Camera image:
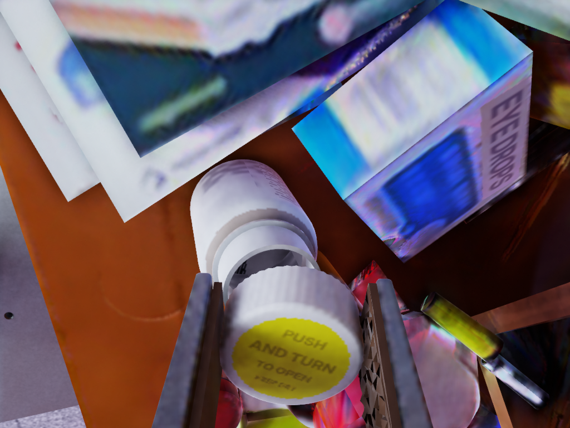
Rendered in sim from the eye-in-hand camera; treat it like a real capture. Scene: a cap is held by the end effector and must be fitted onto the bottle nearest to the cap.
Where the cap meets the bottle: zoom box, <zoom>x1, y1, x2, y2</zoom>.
<zoom>180, 200, 390, 410</zoom>
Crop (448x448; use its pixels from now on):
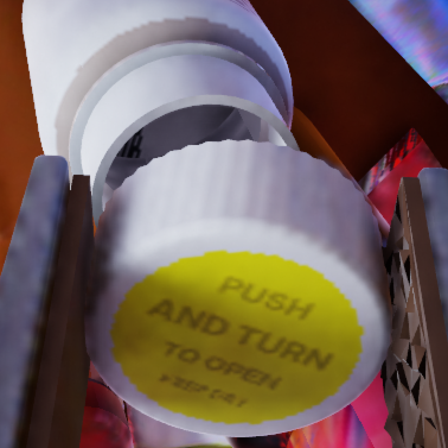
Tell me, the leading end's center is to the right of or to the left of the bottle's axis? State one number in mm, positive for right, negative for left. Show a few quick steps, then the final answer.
Leading end at (237, 252), bottle at (200, 191)
Gap along the axis ≈ 14.7 mm
Pushed straight on, it lands at (212, 192)
Its miss has a component of 11.6 px right
Scale that way ≈ 7.01 px/mm
Offset = 11.6 / 7.01 = 1.7 mm
=> 1.7
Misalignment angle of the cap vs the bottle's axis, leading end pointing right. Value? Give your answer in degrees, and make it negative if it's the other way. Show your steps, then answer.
Leading end at (237, 252)
10 mm back along its center line: (237, 310)
If it were straight, that would be at (257, 300)
The difference has a component of 23.2 px left
At about 8.18 px/mm, that's 23.2 / 8.18 = 2.8 mm
Its tail end leans asin(2.8 / 10) = 16° that way, so its leading end points right
=> 16
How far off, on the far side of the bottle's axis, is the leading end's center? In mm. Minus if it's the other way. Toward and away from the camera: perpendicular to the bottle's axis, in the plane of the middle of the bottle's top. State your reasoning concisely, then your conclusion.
Leading end at (237, 252), bottle at (200, 191)
Gap along the axis ≈ 14.7 mm
Pushed straight on, it lands at (212, 192)
Its miss has a component of 5.3 px to the far side
Scale that way ≈ 5.8 px/mm
Offset = 5.3 / 5.8 = 0.9 mm
=> 0.9
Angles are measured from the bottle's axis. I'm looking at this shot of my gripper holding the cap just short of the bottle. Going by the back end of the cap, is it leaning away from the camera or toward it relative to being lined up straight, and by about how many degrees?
Away from the camera, 3°
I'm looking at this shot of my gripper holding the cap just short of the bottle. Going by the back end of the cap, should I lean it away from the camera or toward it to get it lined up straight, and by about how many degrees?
Toward the camera, 3°
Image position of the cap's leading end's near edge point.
(191, 144)
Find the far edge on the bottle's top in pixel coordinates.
(232, 271)
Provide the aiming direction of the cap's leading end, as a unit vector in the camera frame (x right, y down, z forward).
[0.02, -0.53, 0.85]
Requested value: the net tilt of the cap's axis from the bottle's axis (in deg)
17
